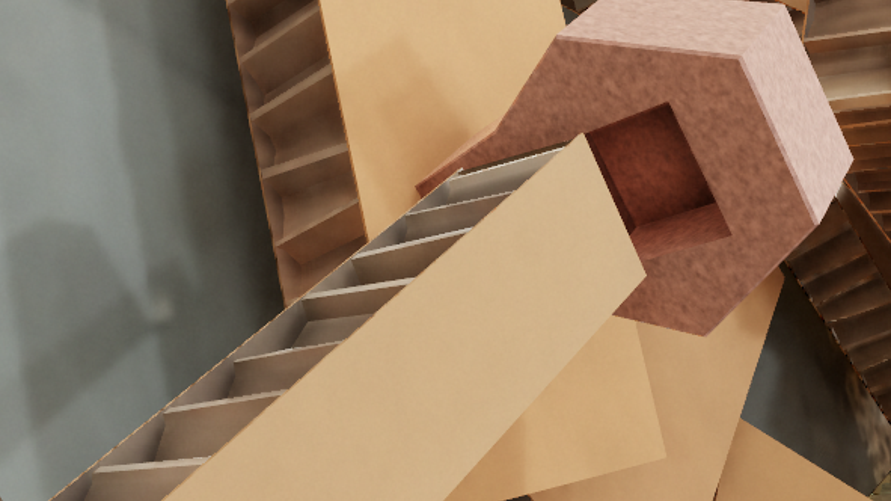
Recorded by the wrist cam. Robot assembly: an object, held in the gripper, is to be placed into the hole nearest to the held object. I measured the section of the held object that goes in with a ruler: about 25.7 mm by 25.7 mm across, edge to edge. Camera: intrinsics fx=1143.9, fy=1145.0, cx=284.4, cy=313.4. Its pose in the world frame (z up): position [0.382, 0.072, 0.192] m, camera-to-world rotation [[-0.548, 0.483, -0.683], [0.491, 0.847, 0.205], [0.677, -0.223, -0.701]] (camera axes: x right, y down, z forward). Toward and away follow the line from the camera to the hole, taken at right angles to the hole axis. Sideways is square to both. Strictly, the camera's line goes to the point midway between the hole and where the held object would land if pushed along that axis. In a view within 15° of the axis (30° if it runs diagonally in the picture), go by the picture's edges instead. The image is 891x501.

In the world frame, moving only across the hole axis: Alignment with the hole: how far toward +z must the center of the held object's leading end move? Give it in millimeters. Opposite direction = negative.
3
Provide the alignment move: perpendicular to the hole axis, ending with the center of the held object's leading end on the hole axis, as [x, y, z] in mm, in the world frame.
[0.0, 7.0, 2.8]
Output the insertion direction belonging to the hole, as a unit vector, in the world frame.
[-1.00, 0.00, 0.00]
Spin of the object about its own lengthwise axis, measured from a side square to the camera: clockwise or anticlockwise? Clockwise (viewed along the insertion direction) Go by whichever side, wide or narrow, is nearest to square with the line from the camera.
clockwise
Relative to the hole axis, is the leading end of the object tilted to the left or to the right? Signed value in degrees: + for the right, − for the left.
3
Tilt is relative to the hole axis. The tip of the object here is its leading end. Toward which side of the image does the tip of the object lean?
Right
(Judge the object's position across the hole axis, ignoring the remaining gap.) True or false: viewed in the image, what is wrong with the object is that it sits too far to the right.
False
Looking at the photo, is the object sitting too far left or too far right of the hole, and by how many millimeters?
Too far left, 8 mm
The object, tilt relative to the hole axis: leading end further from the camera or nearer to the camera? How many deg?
7° nearer
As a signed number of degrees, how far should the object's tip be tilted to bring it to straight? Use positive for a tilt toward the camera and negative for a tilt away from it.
-7°
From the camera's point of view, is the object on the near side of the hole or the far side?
The near side.
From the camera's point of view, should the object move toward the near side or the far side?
Toward the far side.
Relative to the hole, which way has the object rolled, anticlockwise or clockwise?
clockwise
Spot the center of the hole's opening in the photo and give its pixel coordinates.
x=632, y=192
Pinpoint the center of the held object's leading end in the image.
x=549, y=220
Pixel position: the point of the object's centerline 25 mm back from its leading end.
x=469, y=295
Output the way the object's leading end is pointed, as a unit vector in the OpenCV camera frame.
[0.63, -0.51, 0.59]
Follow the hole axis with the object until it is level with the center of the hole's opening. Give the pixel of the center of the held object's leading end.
x=601, y=163
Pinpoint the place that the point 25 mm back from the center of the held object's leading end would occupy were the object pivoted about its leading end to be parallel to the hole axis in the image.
x=485, y=290
